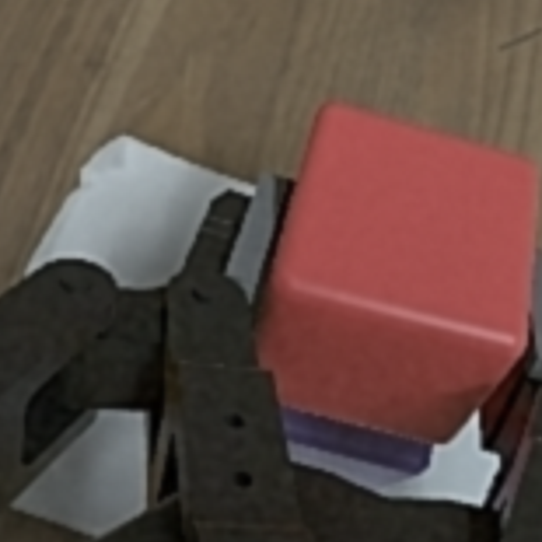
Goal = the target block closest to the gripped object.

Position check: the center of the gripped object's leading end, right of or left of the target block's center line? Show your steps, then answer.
Leading end at [363, 334], target block at [359, 358]
Gap along the axis ≈ 14.5 mm
Pushed straight on, it lands at [345, 353]
Its miss has a component of 13.8 px left
Scale that way ≈ 4.57 px/mm
Offset = 13.8 / 4.57 = 3.0 mm
=> left
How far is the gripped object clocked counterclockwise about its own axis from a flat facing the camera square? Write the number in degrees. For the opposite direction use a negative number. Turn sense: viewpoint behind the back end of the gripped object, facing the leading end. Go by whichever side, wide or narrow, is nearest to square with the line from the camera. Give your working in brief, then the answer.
Across its leading end, its midline runs from [263, 307] to [460, 360]
Square to the camera, that would run from [270, 290] to [455, 377]
So it's rolled about 12° counterclockwise
=> 12
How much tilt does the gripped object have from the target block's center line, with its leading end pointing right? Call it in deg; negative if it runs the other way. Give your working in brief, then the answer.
Leading end at [363, 334]
30 mm back along its center line: [402, 252]
If it were straight, that would be at [408, 285]
The difference has a component of 5.1 px left
At about 5.58 px/mm, that's 5.1 / 5.58 = 0.9 mm
Its back end leans asin(0.9 / 30) = 2° that way, so its leading end points right
=> 2
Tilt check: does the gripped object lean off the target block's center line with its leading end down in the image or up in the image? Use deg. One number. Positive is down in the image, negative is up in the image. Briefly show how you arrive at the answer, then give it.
Leading end at [363, 334]
30 mm back along its center line: [402, 252]
If it were straight, that would be at [408, 285]
The difference has a component of 34.1 px up in the image
At about 5.43 px/mm, that's 34.1 / 5.43 = 6.3 mm
Its back end leans asin(6.3 / 30) = 12° that way, so its leading end points down in the image
=> 12
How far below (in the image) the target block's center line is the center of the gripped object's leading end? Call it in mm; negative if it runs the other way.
-0.9
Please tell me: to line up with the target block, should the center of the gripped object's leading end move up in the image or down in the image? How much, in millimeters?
0.9 mm down
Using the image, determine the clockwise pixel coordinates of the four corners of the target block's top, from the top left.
[291, 246], [462, 300], [429, 472], [243, 420]
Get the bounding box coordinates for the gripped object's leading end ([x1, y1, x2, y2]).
[239, 227, 470, 450]
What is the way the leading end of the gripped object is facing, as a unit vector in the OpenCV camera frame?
[-0.24, 0.62, 0.74]
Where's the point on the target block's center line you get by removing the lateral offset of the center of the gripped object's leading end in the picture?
[377, 340]
